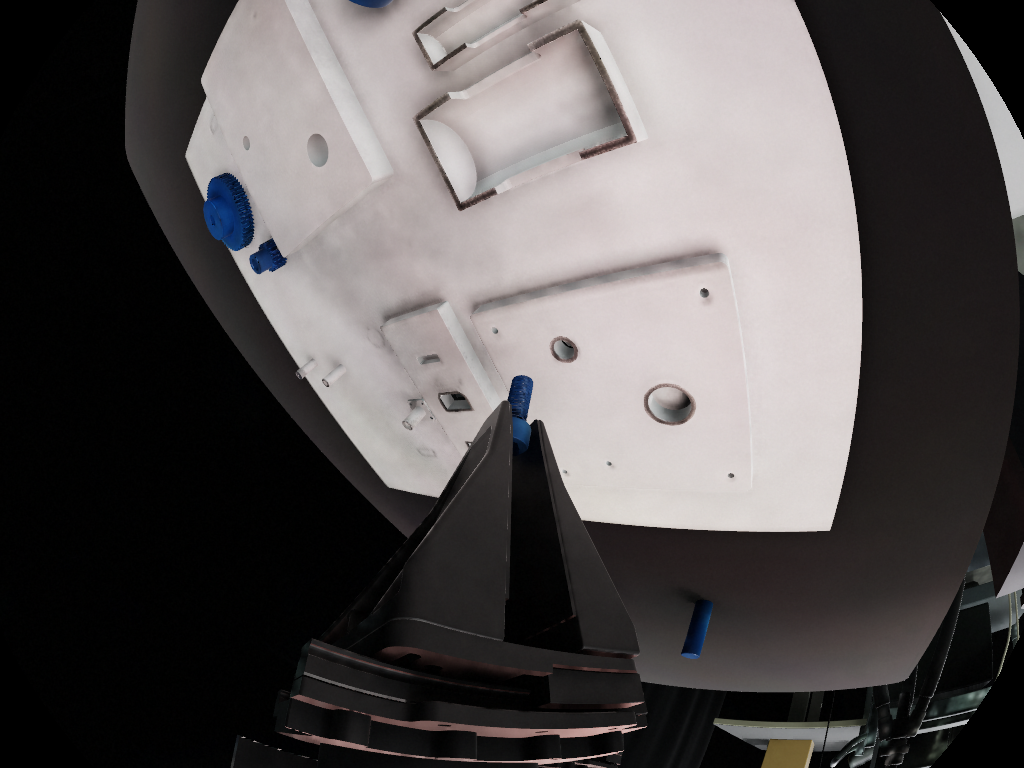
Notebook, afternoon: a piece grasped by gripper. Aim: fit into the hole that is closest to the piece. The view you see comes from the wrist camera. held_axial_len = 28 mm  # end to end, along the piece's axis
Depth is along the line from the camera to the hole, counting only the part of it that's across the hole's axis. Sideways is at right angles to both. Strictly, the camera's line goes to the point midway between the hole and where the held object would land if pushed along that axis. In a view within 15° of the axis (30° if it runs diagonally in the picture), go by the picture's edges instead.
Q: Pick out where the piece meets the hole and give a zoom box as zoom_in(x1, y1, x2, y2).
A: zoom_in(480, 310, 620, 450)
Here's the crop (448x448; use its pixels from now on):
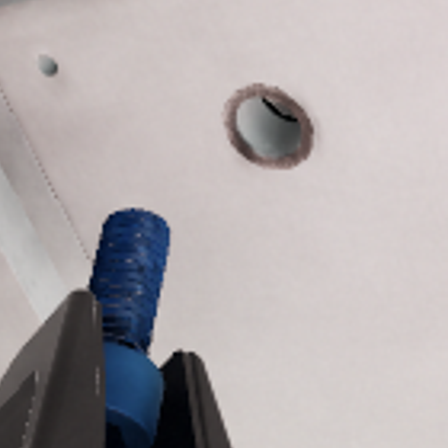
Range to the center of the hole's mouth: 16.2 cm
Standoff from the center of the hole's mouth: 26 mm
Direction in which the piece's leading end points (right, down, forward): [0.18, -0.75, 0.63]
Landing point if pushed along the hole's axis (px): (225, 111)
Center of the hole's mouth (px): (268, 128)

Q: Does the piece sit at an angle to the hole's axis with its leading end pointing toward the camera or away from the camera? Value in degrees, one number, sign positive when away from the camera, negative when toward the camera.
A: -1
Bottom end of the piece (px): (137, 230)
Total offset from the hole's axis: 6 mm
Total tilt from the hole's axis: 18 deg
